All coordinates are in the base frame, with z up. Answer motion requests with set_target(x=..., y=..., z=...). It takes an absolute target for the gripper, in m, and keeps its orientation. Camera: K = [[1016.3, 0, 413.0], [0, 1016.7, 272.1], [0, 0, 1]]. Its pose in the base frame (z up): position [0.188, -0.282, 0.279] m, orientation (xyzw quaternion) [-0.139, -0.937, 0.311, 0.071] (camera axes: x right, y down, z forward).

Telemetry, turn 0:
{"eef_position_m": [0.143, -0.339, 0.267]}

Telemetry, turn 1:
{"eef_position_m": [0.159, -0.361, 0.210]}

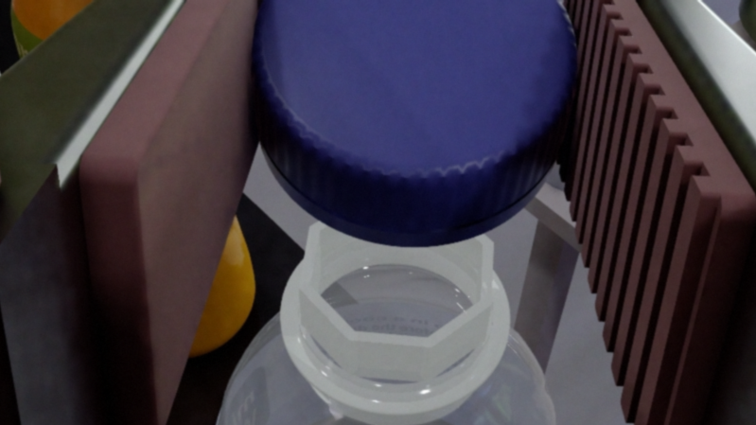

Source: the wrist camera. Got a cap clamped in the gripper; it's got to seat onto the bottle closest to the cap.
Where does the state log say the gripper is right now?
[0.159, -0.361, 0.210]
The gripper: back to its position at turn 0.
set_target(x=0.143, y=-0.339, z=0.267)
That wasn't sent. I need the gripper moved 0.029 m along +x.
set_target(x=0.188, y=-0.361, z=0.210)
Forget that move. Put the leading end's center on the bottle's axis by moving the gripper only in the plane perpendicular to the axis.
set_target(x=0.158, y=-0.364, z=0.210)
